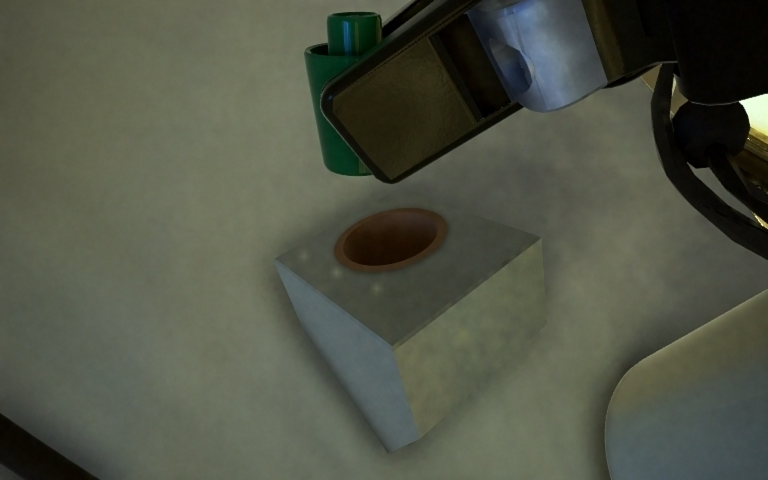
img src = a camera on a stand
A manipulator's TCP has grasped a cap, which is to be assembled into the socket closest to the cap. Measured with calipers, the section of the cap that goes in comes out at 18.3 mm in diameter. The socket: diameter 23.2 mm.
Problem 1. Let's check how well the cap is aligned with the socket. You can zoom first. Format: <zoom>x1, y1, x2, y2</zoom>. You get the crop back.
<zoom>60, 0, 520, 460</zoom>
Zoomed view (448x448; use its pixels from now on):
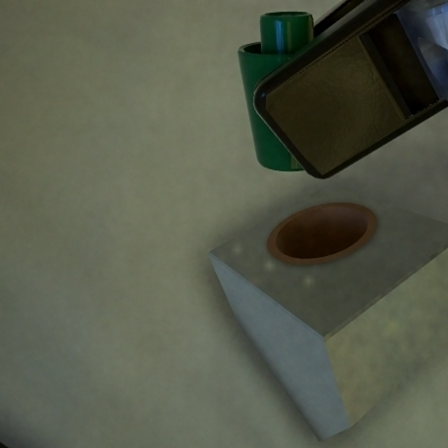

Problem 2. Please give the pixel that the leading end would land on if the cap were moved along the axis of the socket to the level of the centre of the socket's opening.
[316, 241]

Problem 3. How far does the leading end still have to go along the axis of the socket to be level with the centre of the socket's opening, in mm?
21.7 mm

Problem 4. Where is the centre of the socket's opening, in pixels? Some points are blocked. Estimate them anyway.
[321, 230]

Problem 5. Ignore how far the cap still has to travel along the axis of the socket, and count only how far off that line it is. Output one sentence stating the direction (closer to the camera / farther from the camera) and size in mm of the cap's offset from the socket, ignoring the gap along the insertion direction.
The cap is 4.3 mm closer to the camera.

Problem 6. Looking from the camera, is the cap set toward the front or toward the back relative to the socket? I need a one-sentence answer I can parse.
It is set toward the front.

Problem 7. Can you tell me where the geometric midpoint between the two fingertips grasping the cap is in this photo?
[286, 118]

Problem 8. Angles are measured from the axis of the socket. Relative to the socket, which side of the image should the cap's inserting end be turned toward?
Right

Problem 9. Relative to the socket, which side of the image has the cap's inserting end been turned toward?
Left

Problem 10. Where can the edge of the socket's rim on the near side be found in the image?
[328, 255]

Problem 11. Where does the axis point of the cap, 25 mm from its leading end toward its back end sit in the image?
[287, 29]

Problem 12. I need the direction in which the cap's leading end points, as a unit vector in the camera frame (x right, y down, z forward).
[0.02, 0.86, 0.51]

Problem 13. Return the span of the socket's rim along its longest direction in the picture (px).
94 px

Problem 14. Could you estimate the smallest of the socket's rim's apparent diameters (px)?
47 px

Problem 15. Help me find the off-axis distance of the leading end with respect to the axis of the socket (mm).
4.6 mm
